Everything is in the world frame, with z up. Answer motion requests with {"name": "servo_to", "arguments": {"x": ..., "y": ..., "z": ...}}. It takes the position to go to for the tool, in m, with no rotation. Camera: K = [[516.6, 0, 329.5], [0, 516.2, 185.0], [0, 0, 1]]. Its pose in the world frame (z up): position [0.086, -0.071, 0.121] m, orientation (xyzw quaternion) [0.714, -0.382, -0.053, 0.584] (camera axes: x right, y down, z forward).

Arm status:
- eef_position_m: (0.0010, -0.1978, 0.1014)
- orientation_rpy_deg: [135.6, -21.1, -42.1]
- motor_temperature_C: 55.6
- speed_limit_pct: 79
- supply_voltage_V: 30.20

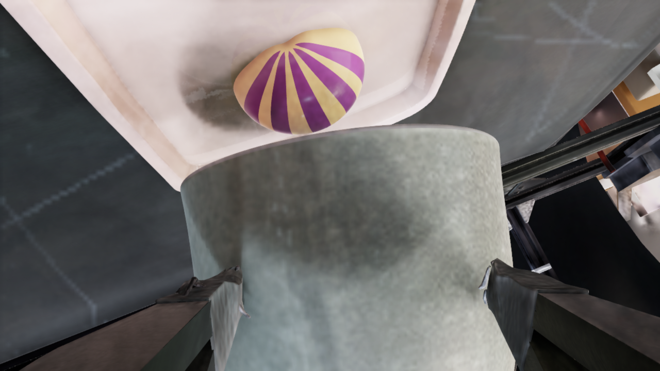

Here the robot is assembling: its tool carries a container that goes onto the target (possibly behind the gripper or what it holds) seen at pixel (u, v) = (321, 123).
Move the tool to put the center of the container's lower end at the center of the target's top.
{"name": "servo_to", "arguments": {"x": 0.0039, "y": -0.1942, "z": 0.0806}}
